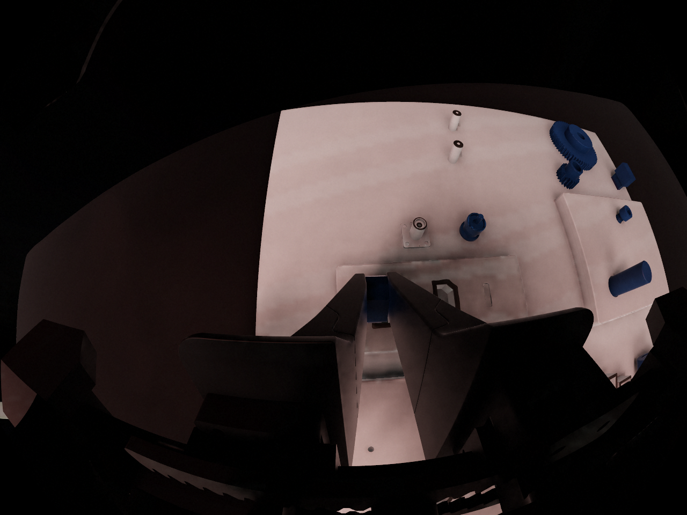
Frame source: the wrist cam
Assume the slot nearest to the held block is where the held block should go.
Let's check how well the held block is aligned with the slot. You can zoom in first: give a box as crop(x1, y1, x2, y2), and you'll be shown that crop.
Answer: crop(320, 250, 420, 350)
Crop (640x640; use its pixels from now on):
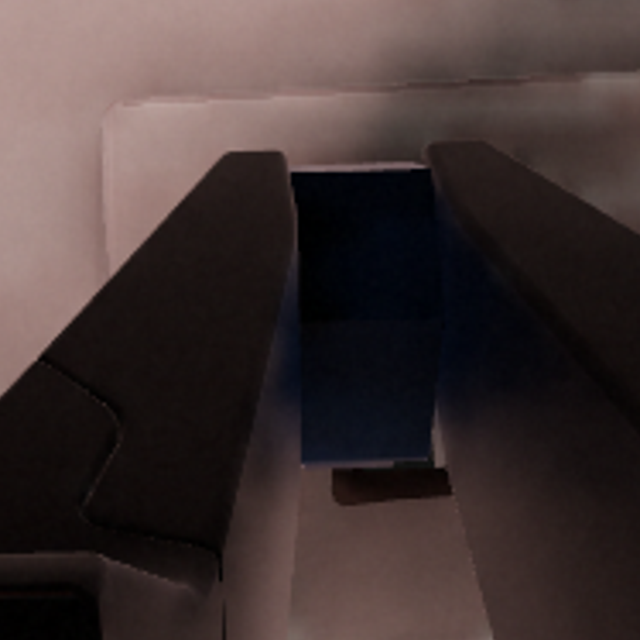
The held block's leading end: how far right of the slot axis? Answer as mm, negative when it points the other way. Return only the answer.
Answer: -5
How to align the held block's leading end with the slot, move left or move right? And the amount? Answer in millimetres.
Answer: 5 mm right
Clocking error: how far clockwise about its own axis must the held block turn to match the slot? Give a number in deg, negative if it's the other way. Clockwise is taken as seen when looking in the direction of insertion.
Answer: -1
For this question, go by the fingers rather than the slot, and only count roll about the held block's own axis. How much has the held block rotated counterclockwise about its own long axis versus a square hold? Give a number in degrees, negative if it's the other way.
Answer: -1
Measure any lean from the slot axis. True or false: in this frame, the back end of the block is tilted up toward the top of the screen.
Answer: True
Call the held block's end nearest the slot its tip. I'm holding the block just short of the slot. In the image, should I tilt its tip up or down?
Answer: Up
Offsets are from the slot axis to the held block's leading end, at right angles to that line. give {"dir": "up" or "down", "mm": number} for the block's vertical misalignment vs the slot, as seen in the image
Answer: {"dir": "down", "mm": 2}
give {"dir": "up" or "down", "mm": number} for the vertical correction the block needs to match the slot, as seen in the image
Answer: {"dir": "up", "mm": 2}
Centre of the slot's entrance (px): (397, 357)
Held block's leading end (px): (343, 349)
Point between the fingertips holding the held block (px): (337, 222)
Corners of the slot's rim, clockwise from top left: (346, 249), (432, 244), (448, 467), (360, 472)
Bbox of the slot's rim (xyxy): [346, 244, 448, 472]
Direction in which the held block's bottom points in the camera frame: [0.05, 0.42, 0.91]
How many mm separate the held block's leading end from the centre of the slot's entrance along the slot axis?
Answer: Unclear when looking along the axis: about 4 to 19 mm. A look from the side would settle it.
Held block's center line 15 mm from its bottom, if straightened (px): (352, 309)
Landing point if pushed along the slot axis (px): (334, 385)
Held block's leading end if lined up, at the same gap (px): (413, 318)
